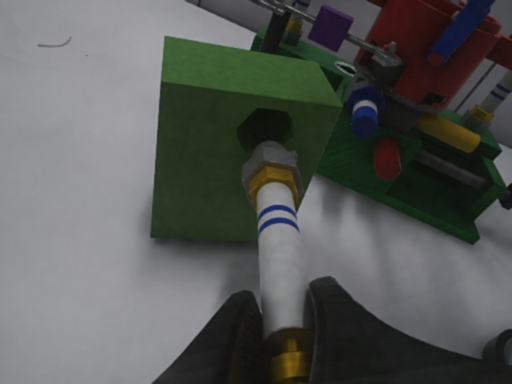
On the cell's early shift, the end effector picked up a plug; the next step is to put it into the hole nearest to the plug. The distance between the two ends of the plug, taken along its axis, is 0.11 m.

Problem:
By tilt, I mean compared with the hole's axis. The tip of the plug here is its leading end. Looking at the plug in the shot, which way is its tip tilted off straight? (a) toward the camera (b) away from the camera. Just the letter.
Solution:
b
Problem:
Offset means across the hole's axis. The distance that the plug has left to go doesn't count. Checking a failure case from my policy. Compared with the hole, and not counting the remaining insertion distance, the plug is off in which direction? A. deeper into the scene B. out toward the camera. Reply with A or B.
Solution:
A
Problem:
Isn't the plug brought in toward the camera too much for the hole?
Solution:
No
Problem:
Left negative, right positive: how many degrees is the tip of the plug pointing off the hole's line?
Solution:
4°
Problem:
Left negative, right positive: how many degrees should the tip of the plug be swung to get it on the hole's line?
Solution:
-4°
